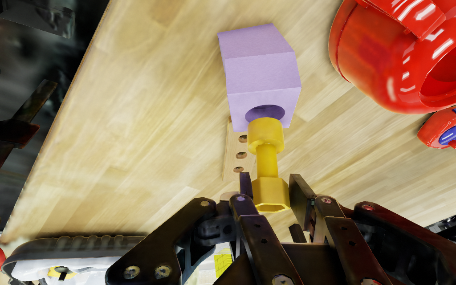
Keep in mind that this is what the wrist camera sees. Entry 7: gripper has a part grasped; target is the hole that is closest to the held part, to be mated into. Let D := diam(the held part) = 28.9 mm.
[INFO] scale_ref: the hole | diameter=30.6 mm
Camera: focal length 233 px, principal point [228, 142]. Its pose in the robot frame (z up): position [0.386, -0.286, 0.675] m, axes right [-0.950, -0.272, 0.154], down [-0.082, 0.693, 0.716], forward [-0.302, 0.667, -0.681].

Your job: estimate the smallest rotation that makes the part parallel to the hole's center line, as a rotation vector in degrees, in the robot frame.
[-5, -5, 2]
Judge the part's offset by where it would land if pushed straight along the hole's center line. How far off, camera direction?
16 mm too far from the camera.
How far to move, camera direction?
16 mm toward the camera.
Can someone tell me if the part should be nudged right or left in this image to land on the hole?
It should be nudged right.
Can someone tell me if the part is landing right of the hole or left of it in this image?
It's landing left of it.
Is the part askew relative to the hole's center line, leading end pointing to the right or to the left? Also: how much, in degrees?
right, 3 degrees
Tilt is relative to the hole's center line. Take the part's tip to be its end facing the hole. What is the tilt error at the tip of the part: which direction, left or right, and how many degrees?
Right, 3°
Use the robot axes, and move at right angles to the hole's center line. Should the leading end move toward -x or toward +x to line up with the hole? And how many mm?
+x, 7 mm
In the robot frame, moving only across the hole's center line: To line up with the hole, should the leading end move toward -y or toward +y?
-y
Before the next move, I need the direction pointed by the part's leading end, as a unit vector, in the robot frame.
[-0.10, -0.28, -0.95]
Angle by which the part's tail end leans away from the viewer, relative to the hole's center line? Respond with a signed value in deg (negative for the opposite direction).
-7
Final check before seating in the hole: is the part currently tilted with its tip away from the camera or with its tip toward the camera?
It is tilted with its tip 7° away from the camera.
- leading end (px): [264, 127]
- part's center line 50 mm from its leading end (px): [268, 185]
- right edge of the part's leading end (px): [282, 125]
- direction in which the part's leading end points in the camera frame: [0.03, -0.87, 0.49]
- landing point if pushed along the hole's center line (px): [264, 124]
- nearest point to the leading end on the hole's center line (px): [265, 117]
